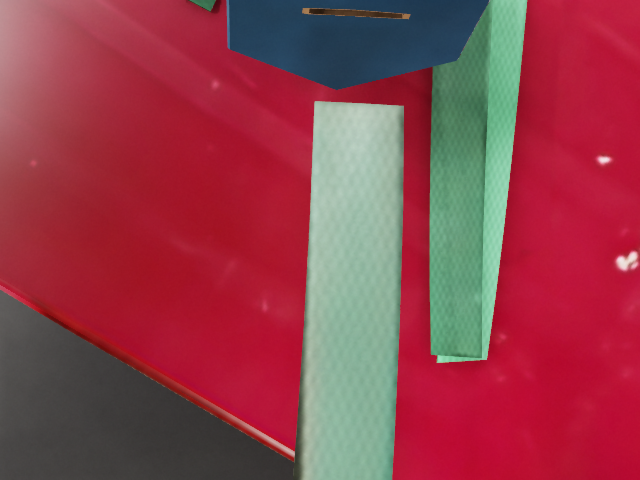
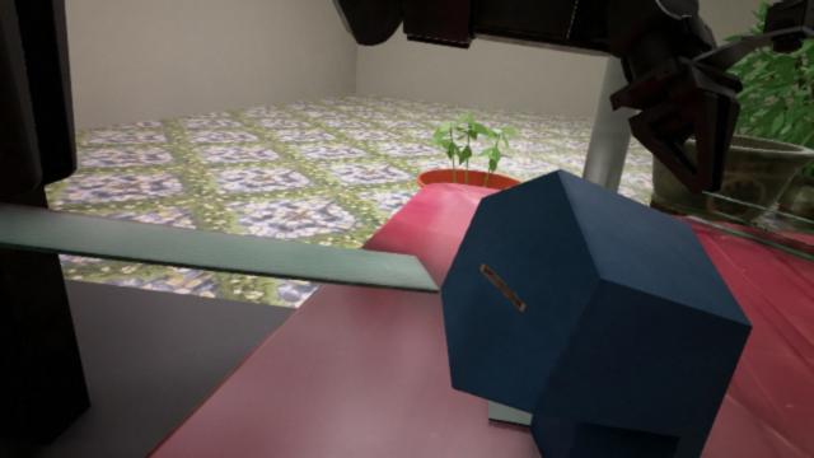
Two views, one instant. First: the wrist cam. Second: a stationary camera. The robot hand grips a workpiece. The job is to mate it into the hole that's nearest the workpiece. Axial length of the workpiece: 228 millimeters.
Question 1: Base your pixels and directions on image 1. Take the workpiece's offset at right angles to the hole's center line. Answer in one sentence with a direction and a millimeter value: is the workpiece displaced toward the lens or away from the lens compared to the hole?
It is displaced 2 mm away from the lens.

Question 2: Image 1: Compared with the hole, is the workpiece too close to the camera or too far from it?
Too far

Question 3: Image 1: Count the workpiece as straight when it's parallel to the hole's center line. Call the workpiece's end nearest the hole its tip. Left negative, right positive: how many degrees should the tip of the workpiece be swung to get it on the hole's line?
-6.3°

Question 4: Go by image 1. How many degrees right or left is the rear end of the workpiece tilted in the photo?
6.3° left.

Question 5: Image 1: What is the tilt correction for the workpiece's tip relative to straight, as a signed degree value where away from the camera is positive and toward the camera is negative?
+8.3°

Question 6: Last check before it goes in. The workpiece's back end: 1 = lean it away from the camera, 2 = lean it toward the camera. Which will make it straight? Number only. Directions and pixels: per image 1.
2

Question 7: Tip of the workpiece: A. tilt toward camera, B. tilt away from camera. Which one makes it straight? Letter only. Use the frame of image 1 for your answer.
B
